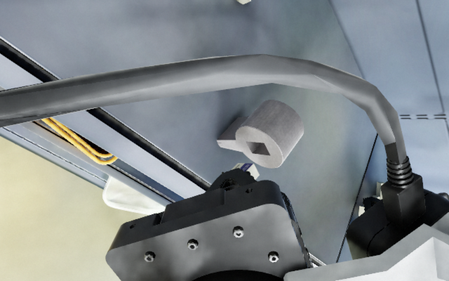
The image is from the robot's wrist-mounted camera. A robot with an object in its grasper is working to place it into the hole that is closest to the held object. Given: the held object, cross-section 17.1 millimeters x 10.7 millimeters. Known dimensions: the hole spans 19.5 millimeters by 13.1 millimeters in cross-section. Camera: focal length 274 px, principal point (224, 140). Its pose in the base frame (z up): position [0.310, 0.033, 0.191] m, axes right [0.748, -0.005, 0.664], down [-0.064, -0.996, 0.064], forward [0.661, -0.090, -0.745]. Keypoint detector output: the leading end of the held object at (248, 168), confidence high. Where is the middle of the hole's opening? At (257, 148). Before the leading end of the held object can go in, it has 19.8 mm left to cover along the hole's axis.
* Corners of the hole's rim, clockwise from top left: (245, 141), (264, 142), (270, 155), (252, 153)
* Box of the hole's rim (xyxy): [245, 141, 270, 155]
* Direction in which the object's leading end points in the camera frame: [0.63, -0.54, 0.55]
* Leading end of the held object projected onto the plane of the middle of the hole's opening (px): (262, 151)
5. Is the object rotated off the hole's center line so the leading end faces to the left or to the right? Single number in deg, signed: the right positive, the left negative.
5
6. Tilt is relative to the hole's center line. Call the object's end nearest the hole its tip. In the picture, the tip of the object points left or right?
right
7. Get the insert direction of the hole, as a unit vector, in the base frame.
[0.80, 0.60, 0.00]
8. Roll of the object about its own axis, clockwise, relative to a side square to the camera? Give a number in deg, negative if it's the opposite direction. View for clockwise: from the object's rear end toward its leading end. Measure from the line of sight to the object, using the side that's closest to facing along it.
31
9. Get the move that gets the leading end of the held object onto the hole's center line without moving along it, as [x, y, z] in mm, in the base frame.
[-1.4, 1.8, -3.9]
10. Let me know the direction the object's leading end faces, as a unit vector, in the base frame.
[0.88, 0.48, -0.03]
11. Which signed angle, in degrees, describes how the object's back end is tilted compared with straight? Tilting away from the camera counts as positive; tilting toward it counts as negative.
-6°
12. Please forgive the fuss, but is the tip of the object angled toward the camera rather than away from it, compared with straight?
No
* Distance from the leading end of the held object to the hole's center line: 5 mm
